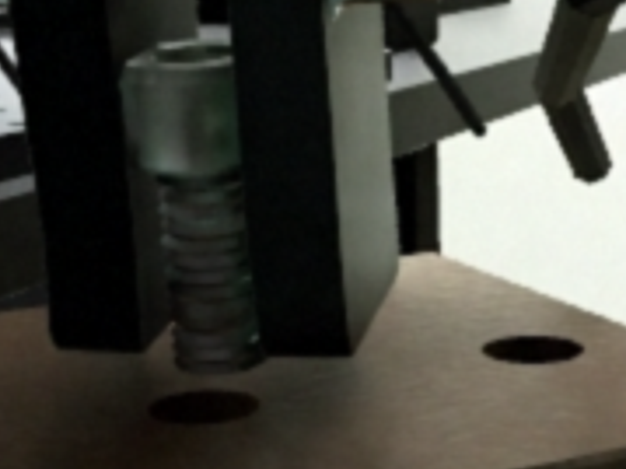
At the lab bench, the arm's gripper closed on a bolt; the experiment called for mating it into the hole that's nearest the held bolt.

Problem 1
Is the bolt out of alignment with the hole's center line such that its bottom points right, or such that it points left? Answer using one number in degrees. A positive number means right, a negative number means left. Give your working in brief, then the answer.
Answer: Bottom at (222, 356)
20 mm back along its center line: (200, 115)
If it were straight, that would be at (209, 109)
The difference has a component of 10.0 px left
At about 12.96 px/mm, that's 10.0 / 12.96 = 0.8 mm
Its back end leans asin(0.8 / 20) = 2° that way, so its bottom points right
Final answer: 2
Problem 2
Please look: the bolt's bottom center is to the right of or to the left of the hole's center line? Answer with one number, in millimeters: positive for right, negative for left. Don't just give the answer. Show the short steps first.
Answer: Bottom at (222, 356), hole at (203, 406)
Gap along the axis ≈ 2.6 mm
Pushed straight in, it lands at (223, 387)
Its miss has a component of 20.7 px right
Scale that way ≈ 12.67 px/mm
Offset = 20.7 / 12.67 = 1.6 mm
Final answer: 1.6
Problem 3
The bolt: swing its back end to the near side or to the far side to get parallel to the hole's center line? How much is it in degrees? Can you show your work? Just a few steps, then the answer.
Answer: If it were straight, the bolt would be seen about 74° from end-on
It's seen about 68° from end-on
Its back end leans 74 - 68 = 6° to the near side, so its bottom points to the far side
Final answer: 6° to the far side
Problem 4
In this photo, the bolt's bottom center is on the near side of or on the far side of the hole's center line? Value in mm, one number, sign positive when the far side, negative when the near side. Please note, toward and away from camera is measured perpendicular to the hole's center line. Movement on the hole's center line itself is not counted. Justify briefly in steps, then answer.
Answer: Bottom at (222, 356), hole at (203, 406)
Gap along the axis ≈ 2.6 mm
Pushed straight in, it lands at (223, 387)
Its miss has a component of 17.6 px to the far side
Scale that way ≈ 3.79 px/mm
Offset = 17.6 / 3.79 = 4.6 mm
Final answer: 4.6
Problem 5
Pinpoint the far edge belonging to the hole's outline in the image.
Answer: (203, 390)
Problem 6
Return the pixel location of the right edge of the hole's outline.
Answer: (260, 403)
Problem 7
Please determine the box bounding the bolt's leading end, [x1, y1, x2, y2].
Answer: [173, 338, 270, 375]
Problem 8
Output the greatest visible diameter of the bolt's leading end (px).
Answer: 97
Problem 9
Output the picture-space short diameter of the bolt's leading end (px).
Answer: 36
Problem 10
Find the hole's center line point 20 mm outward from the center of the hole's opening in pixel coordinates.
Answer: (190, 152)
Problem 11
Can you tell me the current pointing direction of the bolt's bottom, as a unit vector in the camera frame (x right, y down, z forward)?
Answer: [0.06, 0.95, 0.29]
